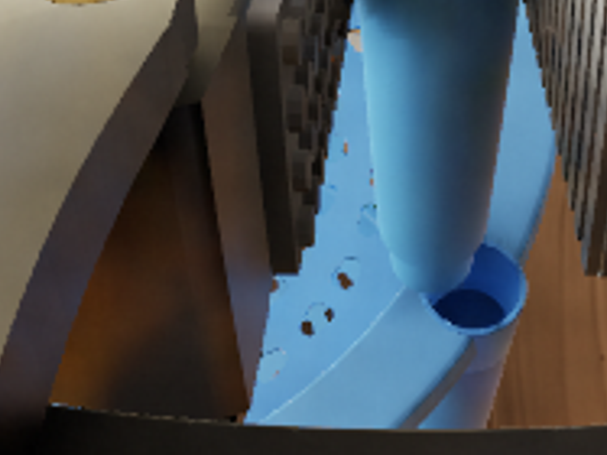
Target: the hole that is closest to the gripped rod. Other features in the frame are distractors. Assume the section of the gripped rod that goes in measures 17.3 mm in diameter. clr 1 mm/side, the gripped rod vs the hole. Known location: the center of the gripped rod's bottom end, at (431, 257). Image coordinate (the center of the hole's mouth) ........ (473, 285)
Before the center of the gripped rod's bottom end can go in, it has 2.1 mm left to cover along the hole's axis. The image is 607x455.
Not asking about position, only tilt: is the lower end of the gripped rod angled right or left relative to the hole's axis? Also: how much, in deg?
0°

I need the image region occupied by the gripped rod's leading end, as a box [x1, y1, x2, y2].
[391, 221, 472, 294]

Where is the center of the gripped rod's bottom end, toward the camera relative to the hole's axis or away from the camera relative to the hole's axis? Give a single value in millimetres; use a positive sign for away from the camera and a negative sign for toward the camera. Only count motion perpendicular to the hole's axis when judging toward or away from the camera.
4.9

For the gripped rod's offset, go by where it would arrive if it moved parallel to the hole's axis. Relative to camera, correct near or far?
Near

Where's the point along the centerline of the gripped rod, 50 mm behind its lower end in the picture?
(435, 135)

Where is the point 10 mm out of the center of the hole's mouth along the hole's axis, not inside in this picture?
(475, 267)

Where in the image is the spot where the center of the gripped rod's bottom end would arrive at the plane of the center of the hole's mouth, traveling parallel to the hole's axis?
(431, 261)

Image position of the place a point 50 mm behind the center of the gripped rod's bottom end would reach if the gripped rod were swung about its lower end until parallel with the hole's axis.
(434, 135)

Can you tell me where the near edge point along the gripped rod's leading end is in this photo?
(428, 295)
